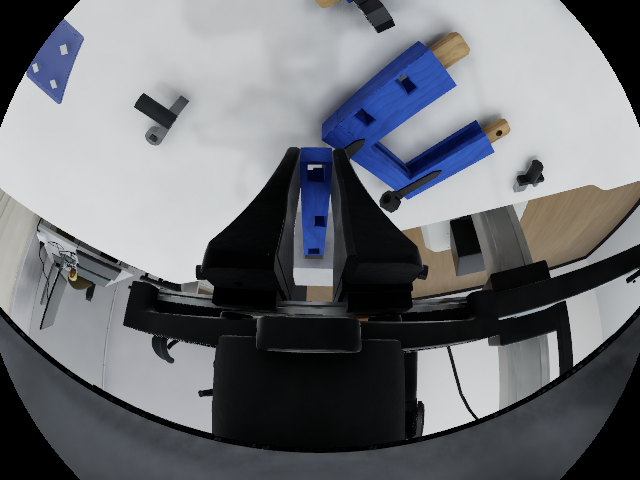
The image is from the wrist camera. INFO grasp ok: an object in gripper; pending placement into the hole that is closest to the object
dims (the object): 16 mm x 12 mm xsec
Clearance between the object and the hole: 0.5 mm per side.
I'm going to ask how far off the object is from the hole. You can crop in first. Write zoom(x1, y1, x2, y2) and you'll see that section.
zoom(260, 180, 360, 280)
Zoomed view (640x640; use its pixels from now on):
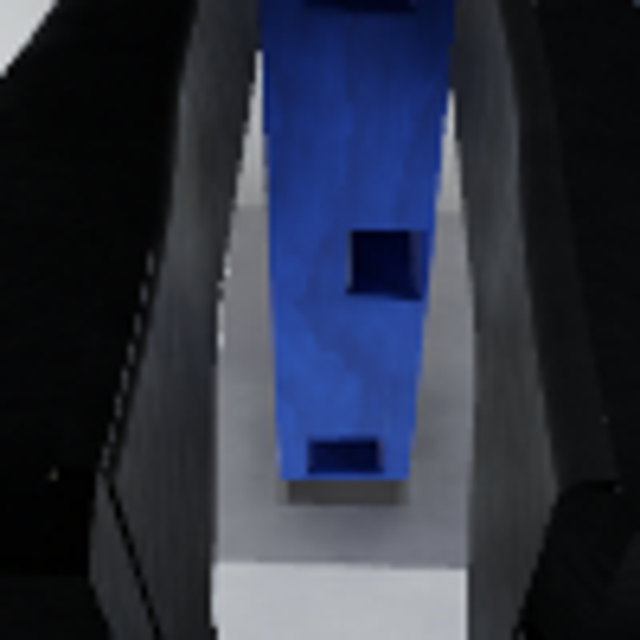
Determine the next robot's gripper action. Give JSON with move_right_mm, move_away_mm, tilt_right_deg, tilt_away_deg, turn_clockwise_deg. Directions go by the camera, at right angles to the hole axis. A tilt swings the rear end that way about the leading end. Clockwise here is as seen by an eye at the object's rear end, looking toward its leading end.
{"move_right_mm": 0.0, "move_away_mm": 0.6, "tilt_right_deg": 0, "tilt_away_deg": -5, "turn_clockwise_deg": 3}
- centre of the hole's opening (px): (342, 459)
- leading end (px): (343, 439)
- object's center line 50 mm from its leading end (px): (350, 181)
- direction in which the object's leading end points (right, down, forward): [-0.04, 0.53, 0.85]
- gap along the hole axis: 7.4 mm
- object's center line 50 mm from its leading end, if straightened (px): (346, 214)
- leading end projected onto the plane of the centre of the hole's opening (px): (342, 463)
